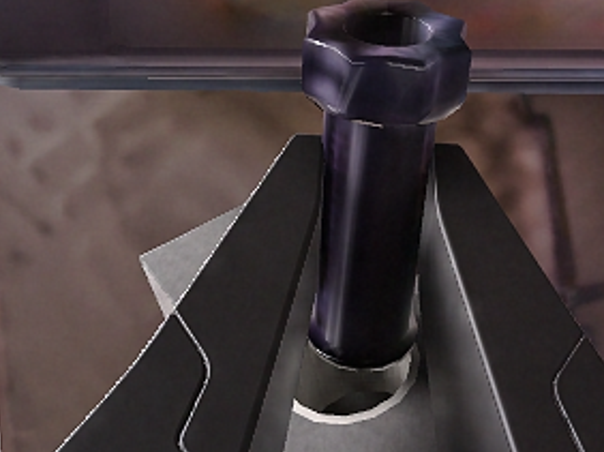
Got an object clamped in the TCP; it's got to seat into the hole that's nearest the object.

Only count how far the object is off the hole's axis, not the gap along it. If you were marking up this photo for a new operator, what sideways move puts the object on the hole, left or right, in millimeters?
Left, 3 mm
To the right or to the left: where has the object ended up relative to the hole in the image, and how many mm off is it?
To the right, 3 mm
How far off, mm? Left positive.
-3 mm
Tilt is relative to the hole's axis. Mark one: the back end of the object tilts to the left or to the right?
right
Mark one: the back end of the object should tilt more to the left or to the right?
left
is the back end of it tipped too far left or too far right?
right
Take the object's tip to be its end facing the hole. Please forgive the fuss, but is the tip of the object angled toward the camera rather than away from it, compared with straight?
Yes
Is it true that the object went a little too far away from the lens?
Yes
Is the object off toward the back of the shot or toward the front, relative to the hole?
Toward the back
